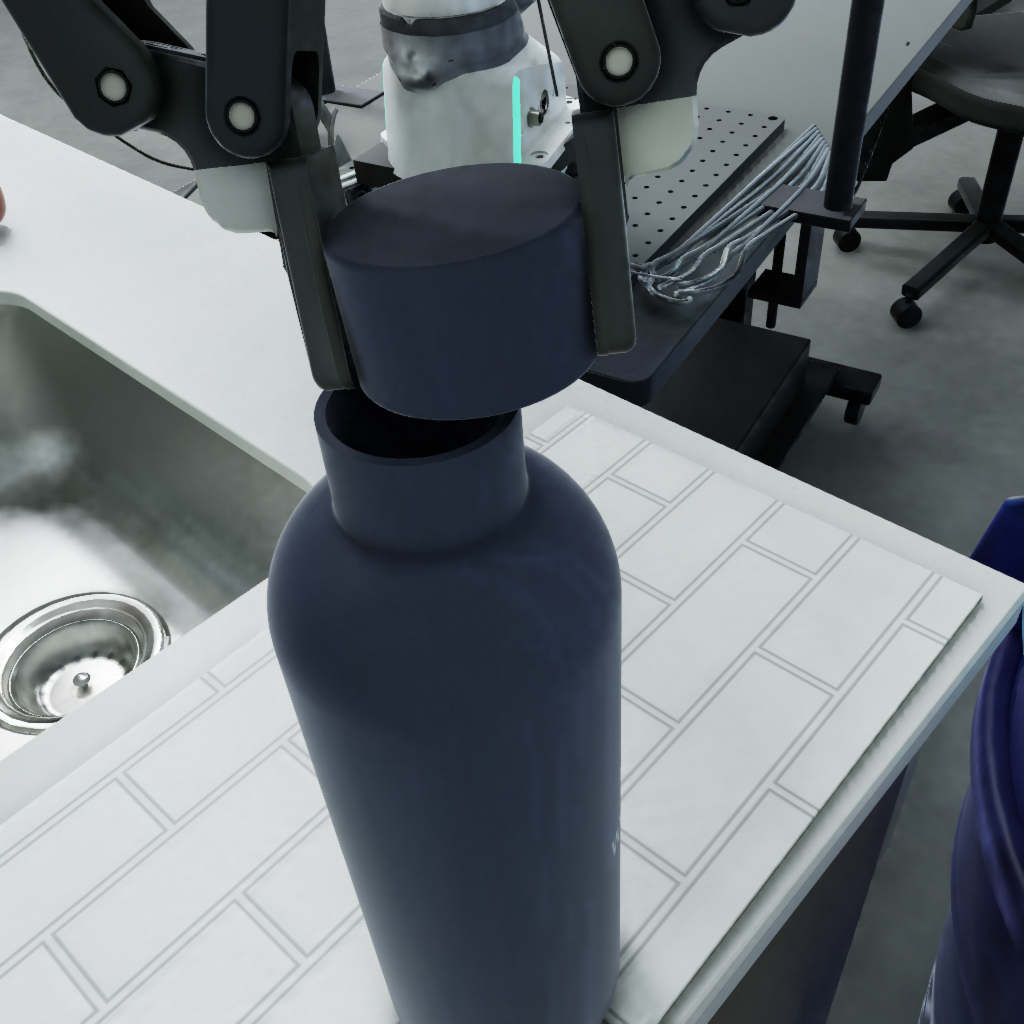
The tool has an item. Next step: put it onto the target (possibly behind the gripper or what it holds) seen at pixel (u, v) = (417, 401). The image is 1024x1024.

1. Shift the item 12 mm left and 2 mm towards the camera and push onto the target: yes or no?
No. Tilt the item's top 4° right and 4° towards the camera, pivoting on its bottom. Then make that move, and guide it straight on.
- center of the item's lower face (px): [479, 355]
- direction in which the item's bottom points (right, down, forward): [0.15, 0.78, 0.60]
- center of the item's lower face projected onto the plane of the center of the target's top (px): [482, 388]
